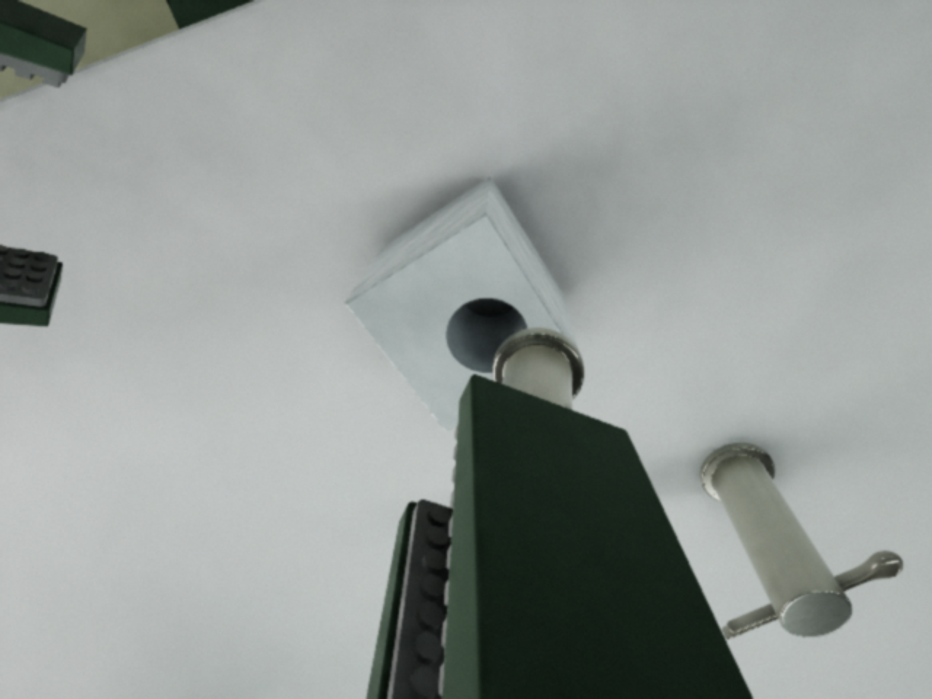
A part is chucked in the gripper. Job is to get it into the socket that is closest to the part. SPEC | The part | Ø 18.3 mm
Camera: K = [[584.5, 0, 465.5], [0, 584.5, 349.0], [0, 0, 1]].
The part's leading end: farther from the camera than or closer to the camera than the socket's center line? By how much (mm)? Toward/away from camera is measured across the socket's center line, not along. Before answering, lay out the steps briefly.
Leading end at [538, 367], socket at [487, 336]
Gap along the axis ≈ 31.1 mm
Pushed straight in, it lands at [531, 309]
Its miss has a component of 26.2 px closer to the camera
Scale that way ≈ 3.57 px/mm
Offset = 26.2 / 3.57 = 7.3 mm
Answer: 7.3 mm closer

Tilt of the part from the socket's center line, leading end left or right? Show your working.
Leading end at [538, 367]
10 mm back along its center line: [536, 391]
If it were straight, that would be at [541, 392]
The difference has a component of 4.5 px left
At about 5.3 px/mm, that's 4.5 / 5.3 = 0.8 mm
Its rear end leans asin(0.8 / 10) = 5° that way, so its leading end points right
Answer: Right

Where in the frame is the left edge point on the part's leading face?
[493, 366]

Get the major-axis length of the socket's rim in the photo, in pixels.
83

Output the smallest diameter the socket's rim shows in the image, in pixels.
74

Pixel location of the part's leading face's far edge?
[538, 406]

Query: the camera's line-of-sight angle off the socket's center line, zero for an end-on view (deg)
25

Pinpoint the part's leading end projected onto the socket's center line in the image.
[483, 398]
